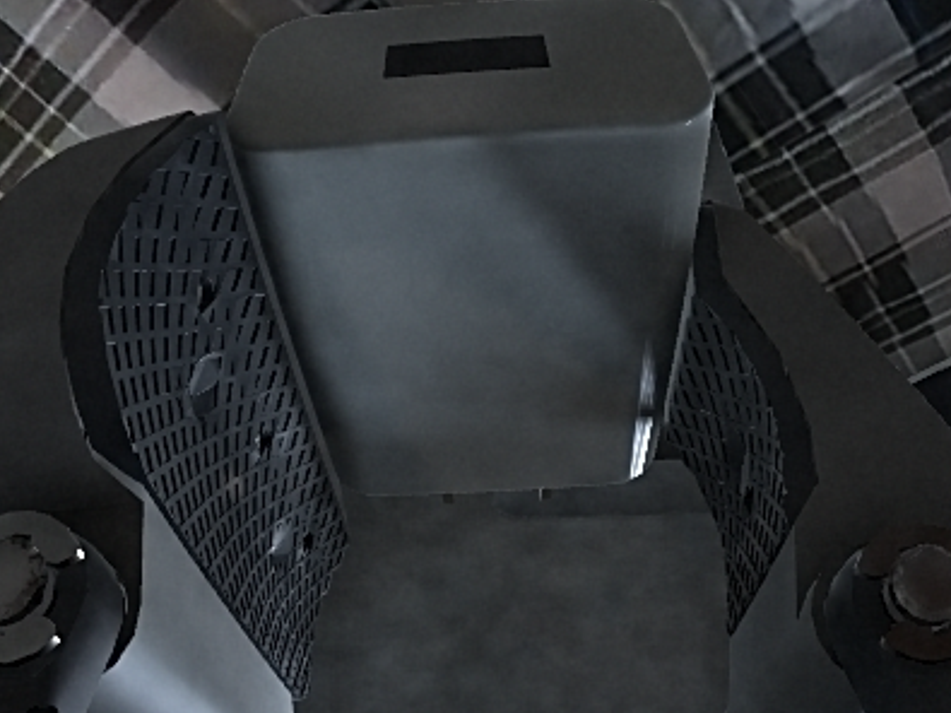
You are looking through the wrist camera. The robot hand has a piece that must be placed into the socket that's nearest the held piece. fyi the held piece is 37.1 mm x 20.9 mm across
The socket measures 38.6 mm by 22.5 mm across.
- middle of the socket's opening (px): (614, 451)
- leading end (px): (497, 487)
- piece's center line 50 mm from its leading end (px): (476, 190)
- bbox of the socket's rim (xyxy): [482, 389, 751, 517]
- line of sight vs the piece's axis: 31 degrees
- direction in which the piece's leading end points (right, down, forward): [0.10, 0.71, 0.69]
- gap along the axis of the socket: 8.2 mm
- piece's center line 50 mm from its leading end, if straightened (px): (467, 178)
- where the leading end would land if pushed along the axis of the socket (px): (499, 518)

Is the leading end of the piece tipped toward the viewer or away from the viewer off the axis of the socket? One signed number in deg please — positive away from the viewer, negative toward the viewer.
2

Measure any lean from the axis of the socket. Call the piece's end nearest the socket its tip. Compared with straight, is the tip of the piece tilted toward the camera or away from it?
The tip is tilted 2° away from the camera.

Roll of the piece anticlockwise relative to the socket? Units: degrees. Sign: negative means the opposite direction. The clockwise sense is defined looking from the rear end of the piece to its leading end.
4

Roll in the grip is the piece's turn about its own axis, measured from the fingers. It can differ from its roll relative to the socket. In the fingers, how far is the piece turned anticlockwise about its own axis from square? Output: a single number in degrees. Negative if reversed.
0

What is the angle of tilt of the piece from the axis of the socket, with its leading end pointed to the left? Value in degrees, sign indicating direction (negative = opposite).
1

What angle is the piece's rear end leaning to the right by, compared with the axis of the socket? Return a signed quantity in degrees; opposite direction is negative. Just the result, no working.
1

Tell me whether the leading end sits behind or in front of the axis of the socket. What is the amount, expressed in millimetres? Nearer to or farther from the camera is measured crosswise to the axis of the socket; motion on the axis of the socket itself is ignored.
in front, 11.9 mm

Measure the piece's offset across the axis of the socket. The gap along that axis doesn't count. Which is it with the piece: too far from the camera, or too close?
Too close to the camera, 11.9 mm.
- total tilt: 2 degrees
